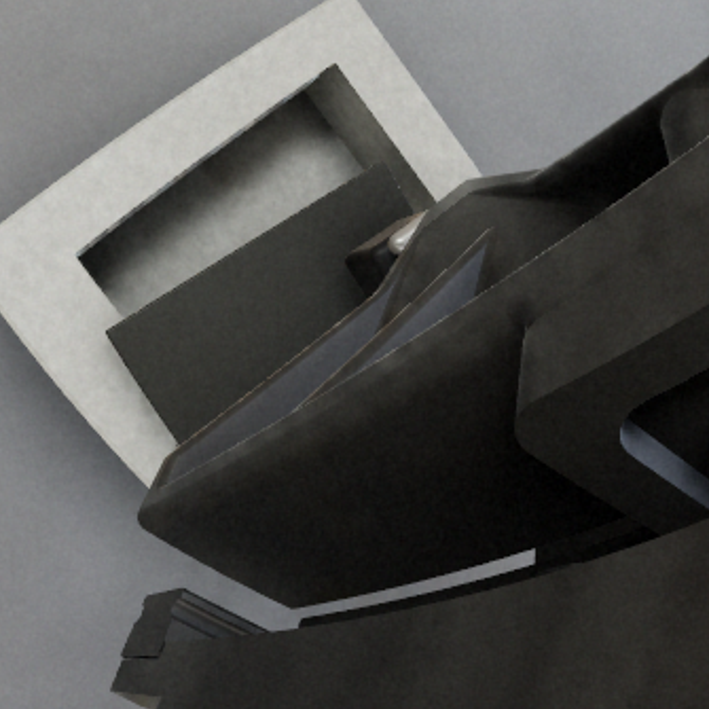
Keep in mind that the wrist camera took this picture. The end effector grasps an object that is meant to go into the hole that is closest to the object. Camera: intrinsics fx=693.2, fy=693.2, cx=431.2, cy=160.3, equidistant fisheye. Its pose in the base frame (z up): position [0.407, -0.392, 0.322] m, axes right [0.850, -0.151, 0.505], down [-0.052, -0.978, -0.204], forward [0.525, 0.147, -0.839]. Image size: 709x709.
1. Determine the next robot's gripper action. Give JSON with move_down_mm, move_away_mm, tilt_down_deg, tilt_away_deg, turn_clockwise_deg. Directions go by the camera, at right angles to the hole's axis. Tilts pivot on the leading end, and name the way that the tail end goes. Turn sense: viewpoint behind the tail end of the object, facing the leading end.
{"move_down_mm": -20.6, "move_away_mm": -4.4, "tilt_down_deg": 1, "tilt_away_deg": 0, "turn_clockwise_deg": -8}
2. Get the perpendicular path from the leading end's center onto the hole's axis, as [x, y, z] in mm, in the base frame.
[-1.7, 21.0, 0.0]
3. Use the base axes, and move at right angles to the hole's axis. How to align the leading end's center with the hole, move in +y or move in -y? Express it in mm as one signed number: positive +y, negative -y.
21
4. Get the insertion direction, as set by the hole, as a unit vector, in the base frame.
[0.00, 0.00, -1.00]
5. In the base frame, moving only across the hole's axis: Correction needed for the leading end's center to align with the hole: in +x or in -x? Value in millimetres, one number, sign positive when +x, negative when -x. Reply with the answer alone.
-2
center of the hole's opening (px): x=300, y=265
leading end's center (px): x=328, y=362
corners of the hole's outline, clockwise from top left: x=73, y=254, x=335, y=62, x=485, y=269, x=270, y=486
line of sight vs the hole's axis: 20°
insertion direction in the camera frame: [-0.51, 0.20, 0.84]
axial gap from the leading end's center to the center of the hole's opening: 3 mm
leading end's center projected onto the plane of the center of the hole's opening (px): x=322, y=361
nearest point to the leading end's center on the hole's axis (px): x=305, y=264
